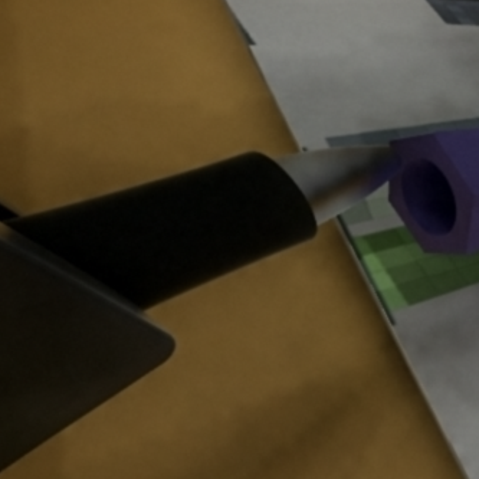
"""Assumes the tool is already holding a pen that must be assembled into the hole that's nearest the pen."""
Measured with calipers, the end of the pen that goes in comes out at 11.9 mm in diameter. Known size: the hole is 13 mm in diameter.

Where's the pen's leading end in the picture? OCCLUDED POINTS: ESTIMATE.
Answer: [394, 157]
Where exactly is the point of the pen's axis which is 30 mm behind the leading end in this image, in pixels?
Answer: [158, 242]
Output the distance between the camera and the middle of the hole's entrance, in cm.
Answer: 8.3 cm
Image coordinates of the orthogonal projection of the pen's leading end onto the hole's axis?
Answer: [410, 201]
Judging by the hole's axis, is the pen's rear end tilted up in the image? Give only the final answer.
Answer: No
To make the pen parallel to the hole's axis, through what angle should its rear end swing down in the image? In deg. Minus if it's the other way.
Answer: -11
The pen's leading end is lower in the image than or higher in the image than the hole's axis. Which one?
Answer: Higher
